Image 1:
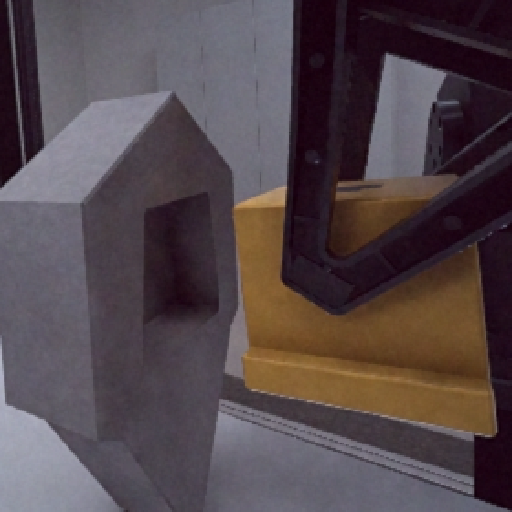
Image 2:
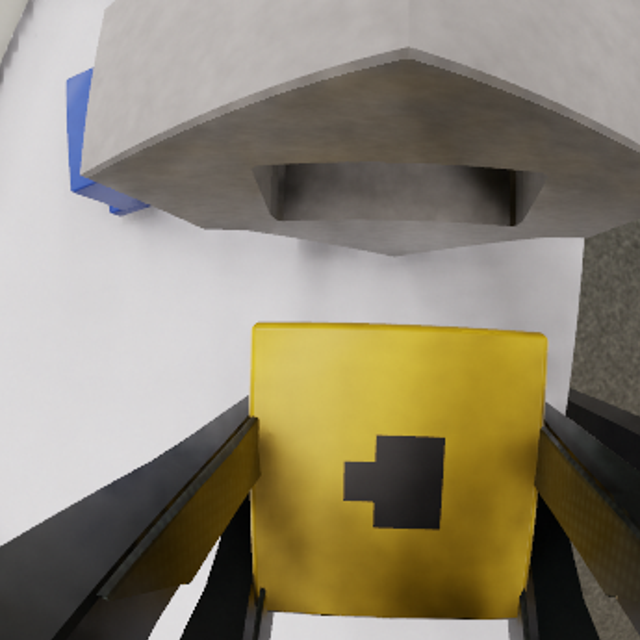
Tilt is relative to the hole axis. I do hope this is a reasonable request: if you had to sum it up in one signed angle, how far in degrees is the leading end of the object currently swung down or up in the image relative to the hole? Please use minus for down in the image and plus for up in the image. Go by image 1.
-4°

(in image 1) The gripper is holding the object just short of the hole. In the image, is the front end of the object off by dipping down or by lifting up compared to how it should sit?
down

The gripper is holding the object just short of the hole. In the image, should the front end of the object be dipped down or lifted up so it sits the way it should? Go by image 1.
up

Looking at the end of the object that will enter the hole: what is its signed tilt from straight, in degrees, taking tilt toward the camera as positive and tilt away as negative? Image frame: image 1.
-2°

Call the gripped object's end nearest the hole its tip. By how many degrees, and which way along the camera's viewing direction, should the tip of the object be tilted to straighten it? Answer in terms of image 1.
2° toward the camera

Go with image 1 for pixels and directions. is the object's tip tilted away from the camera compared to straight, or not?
yes

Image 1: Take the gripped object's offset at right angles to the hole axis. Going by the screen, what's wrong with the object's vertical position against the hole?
It's high

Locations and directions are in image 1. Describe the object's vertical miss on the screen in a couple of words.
Too far up
